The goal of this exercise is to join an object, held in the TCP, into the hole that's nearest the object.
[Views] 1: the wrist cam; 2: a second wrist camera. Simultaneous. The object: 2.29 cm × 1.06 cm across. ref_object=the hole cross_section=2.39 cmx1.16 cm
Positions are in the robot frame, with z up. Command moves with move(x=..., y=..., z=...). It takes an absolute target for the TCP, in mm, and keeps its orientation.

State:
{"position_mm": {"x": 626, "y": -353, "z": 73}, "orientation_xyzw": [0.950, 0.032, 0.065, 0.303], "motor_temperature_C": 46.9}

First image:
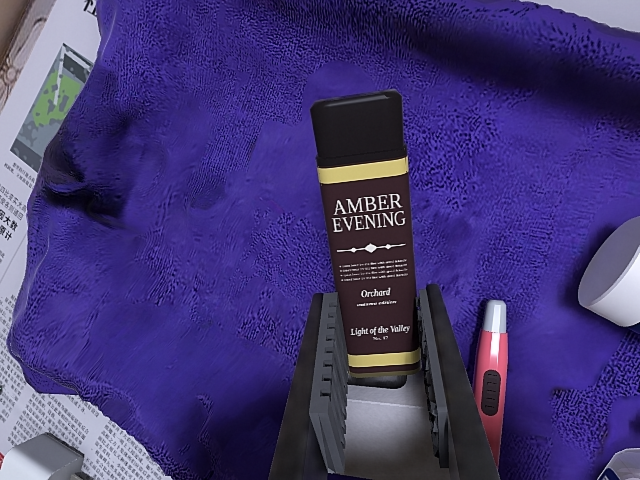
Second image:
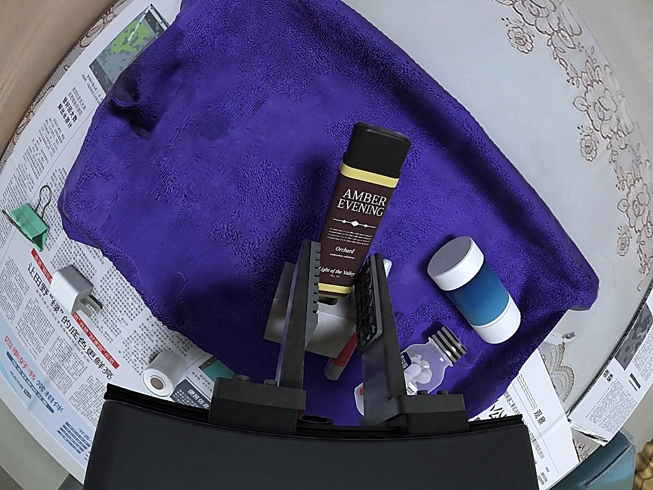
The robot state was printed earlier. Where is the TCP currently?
{"x": 626, "y": -353, "z": 73}
